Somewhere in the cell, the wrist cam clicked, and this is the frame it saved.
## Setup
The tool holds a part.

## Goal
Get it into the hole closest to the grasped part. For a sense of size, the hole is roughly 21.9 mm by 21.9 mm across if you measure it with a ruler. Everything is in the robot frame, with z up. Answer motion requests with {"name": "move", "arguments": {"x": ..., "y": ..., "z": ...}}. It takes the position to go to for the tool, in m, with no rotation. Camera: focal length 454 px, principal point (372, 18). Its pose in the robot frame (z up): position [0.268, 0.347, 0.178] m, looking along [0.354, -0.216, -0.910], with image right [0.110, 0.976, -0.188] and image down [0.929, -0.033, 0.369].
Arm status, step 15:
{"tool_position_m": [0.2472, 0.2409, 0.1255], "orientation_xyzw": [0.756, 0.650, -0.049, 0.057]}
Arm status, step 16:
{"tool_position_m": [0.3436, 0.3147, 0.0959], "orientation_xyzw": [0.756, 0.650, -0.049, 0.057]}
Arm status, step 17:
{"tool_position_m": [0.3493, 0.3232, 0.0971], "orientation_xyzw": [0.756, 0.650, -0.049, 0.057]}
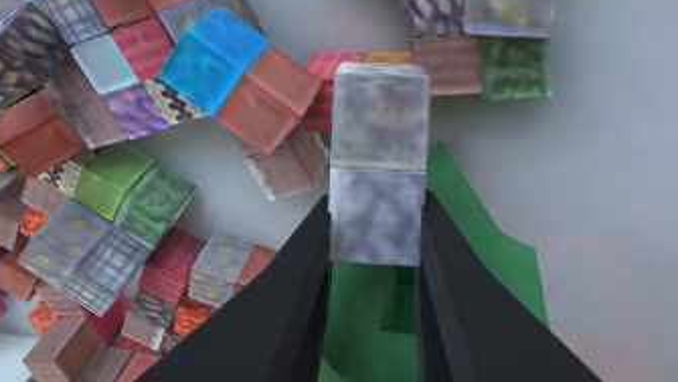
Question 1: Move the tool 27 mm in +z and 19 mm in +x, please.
{"name": "move", "arguments": {"x": 0.3683, "y": 0.3232, "z": 0.1241}}

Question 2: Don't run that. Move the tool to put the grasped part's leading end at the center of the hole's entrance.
{"name": "move", "arguments": {"x": 0.3686, "y": 0.3345, "z": 0.0934}}
